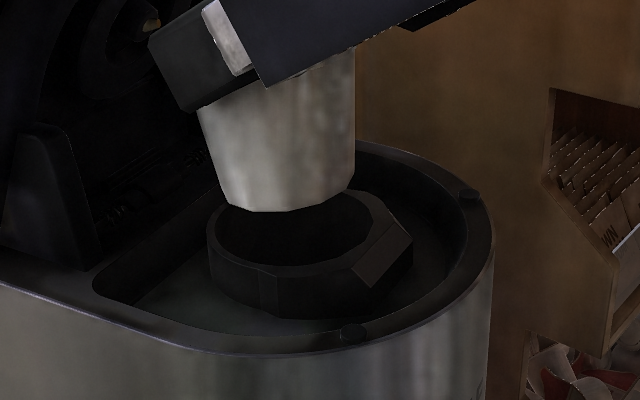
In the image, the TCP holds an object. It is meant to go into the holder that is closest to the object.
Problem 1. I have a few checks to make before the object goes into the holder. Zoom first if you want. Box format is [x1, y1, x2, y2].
[160, 30, 440, 310]
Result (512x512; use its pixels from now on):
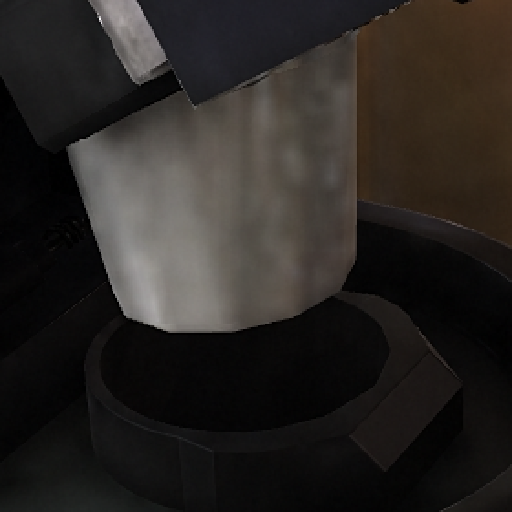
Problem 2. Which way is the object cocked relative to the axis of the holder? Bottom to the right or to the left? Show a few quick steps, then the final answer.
Bottom at x=234, y=281
20 mm back along its center line: x=215, y=161
If it were straight, that would be at x=227, y=164
The difference has a component of 12.0 px to the left
At about 6.7 px/mm, that's 12.0 / 6.7 = 1.8 mm
Its top leans asin(1.8 / 20) = 5° that way, so its bottom points to the right
Answer: Right
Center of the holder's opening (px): x=244, y=354
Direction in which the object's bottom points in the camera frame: [0.13, 0.89, 0.44]
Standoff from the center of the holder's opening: 13.3 mm
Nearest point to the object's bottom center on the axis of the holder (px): x=240, y=281
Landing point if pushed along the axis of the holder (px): x=238, y=354
